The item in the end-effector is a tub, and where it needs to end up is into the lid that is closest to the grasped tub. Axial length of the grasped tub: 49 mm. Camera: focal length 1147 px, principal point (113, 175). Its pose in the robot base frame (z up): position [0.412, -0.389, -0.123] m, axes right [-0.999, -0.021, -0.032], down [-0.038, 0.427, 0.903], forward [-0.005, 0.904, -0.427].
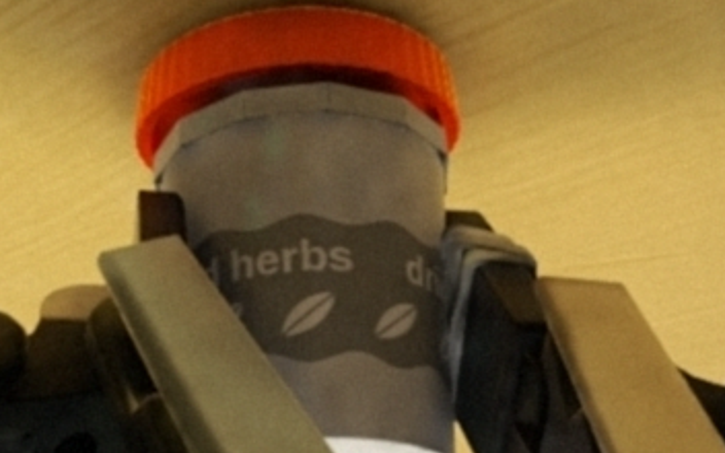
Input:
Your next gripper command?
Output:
Swing the tub's rear end 4° further from the camera, pivoting on its leading end. Move the tub 3.3 mm further from the camera. Then slide it straight in.

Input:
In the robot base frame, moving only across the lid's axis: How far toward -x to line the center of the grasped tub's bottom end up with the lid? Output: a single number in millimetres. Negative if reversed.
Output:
0.1

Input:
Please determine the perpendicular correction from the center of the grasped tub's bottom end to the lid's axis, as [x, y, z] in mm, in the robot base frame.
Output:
[-0.1, 3.3, 0.0]

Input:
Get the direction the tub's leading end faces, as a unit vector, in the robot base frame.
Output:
[0.01, 0.07, -1.00]
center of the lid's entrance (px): (294, 144)
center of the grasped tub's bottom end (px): (298, 163)
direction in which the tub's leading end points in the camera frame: [0.02, -0.87, 0.49]
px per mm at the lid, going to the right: 6.3
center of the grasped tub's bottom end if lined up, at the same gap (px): (295, 172)
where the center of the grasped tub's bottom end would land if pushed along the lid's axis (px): (297, 135)
